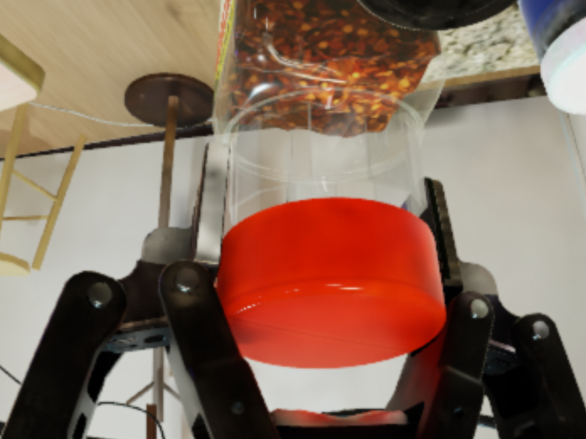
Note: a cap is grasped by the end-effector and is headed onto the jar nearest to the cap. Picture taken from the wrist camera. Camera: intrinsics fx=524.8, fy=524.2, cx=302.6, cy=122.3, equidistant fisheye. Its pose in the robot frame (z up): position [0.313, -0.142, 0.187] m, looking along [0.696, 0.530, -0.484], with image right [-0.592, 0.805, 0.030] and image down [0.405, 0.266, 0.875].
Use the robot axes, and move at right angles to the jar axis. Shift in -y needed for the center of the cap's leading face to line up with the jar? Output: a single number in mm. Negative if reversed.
4

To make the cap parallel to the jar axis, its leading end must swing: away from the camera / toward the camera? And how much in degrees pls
toward, 14.6°

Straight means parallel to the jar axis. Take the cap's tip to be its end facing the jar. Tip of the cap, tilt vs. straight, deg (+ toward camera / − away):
-14.6°

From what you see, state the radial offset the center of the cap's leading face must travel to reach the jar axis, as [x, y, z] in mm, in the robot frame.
[-6.4, -4.4, 0.0]

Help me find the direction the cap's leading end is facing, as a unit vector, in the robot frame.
[0.20, 0.16, -0.97]

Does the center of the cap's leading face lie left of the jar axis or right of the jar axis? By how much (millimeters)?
left, 1 mm

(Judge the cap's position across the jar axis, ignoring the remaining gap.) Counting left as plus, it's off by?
1 mm

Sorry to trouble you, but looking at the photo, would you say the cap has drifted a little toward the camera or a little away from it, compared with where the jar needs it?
away

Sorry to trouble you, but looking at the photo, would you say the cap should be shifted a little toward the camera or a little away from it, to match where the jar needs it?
toward

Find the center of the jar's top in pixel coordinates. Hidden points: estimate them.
(327, 216)

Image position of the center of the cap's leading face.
(326, 258)

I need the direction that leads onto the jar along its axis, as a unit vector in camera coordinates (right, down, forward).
[-0.03, -0.87, 0.48]

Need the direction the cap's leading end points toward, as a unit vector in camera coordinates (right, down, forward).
[-0.02, -0.72, 0.69]

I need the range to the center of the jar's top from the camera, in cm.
13.3 cm

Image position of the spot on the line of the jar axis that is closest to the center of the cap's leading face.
(329, 251)

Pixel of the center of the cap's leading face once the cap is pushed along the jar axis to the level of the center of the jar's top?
(325, 226)

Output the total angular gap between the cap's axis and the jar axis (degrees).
14.6°
